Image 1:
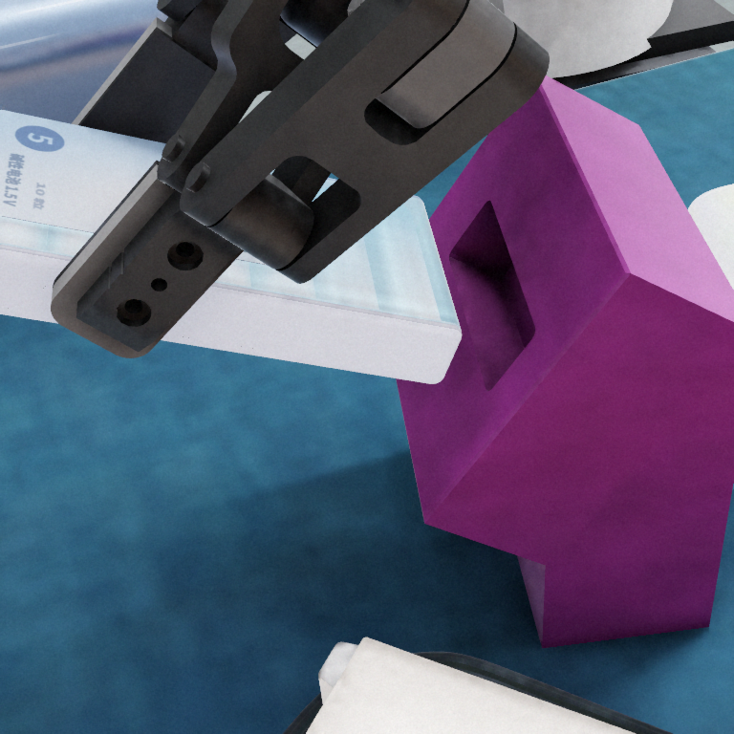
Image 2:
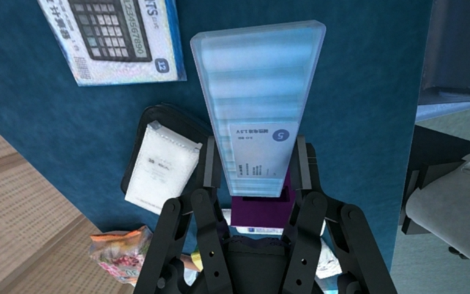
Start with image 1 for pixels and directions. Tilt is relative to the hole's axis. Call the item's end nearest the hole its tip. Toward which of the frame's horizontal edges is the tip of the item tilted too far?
Toward the top edge

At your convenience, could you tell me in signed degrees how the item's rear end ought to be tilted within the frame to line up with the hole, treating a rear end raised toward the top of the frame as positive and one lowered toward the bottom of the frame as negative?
+12°

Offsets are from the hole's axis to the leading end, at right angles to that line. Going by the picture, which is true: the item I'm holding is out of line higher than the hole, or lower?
lower

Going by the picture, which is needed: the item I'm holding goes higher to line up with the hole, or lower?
higher

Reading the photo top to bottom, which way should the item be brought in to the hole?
Toward the top

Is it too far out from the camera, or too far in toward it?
Too far in toward the camera, 13.3 mm.

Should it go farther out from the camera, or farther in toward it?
Farther out from the camera, 13.3 mm.

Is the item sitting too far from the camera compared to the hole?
No

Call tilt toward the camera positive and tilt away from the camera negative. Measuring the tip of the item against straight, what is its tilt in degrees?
+5°
